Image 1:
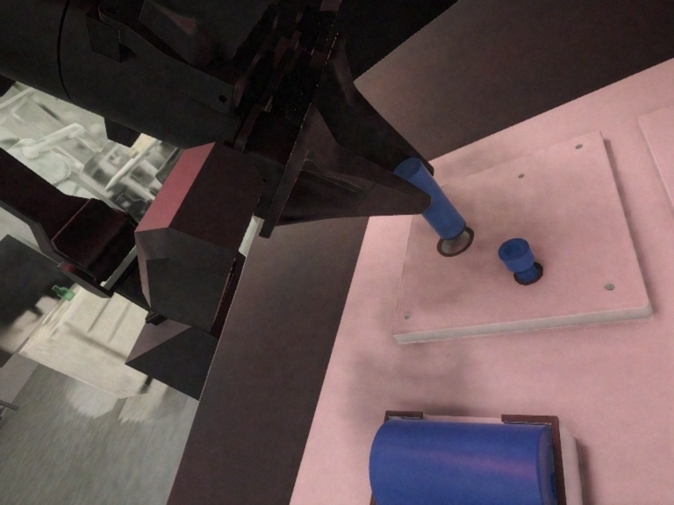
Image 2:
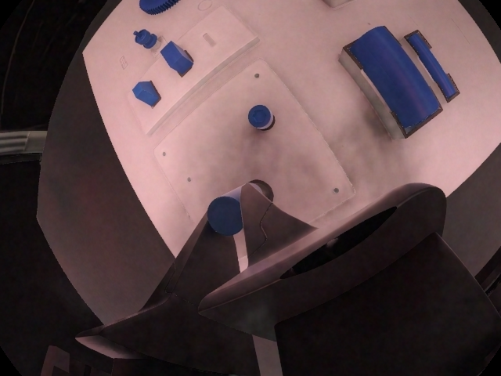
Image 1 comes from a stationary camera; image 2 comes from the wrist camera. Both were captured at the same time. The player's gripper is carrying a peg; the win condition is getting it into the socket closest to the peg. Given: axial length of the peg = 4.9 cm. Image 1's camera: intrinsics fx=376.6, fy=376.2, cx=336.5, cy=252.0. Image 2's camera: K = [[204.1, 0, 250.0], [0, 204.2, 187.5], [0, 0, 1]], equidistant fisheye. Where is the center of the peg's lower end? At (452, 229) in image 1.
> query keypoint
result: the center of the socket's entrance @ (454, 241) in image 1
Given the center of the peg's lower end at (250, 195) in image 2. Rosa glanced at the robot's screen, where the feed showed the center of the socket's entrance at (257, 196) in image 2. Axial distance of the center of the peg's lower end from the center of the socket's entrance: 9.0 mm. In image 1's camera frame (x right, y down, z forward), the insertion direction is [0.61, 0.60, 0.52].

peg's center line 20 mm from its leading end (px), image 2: (242, 202)
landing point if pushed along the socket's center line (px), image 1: (459, 239)
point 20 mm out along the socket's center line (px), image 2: (249, 203)
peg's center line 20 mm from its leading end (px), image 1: (435, 207)
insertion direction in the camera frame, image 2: [0.26, -0.17, 0.95]
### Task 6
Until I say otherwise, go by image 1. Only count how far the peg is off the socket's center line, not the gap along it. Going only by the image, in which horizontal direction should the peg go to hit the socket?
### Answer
Leftward
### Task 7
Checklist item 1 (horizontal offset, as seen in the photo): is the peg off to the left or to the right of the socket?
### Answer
Right
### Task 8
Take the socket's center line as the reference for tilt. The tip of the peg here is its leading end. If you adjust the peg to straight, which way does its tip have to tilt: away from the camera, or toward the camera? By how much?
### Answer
Toward the camera, 4 degrees
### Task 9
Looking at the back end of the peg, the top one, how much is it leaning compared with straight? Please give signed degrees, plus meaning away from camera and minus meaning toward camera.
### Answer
-4°
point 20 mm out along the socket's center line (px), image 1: (438, 218)
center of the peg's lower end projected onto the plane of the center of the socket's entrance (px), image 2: (253, 192)
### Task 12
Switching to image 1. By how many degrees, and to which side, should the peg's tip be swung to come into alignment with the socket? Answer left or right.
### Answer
2 degrees, left
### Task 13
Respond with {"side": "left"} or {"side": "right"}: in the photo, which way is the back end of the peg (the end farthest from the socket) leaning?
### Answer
{"side": "left"}
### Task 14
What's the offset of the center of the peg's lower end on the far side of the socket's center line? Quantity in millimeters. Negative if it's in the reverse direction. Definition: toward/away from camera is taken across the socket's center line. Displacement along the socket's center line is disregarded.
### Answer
-1
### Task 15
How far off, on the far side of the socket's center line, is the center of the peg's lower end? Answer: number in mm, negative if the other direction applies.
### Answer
-1
